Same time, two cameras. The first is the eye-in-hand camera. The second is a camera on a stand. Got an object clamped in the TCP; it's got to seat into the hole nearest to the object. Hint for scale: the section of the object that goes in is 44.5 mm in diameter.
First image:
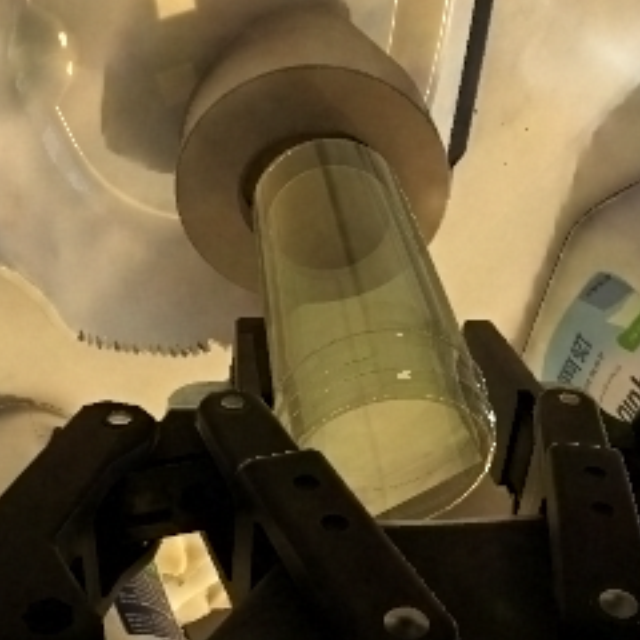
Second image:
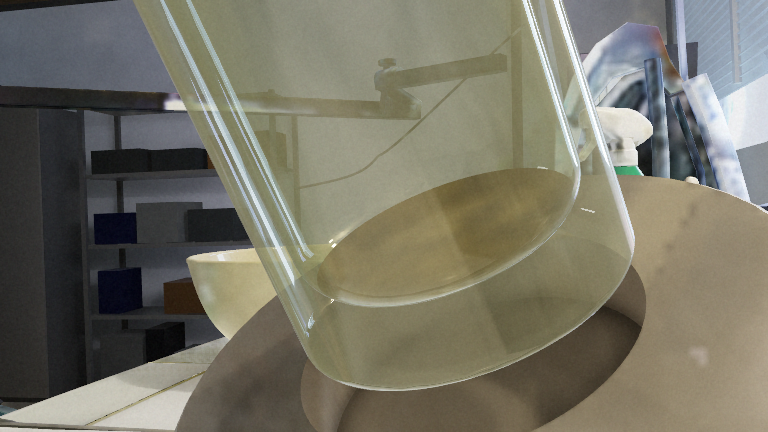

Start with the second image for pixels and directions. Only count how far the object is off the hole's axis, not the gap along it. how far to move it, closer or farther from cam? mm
closer, 3.3 mm

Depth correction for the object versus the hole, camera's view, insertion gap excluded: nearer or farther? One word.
nearer

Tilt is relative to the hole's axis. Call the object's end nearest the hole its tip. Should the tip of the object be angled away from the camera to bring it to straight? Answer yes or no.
yes

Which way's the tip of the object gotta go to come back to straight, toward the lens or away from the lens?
Away

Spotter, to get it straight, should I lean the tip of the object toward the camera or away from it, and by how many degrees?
Away from the camera, 4°

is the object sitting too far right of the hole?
yes
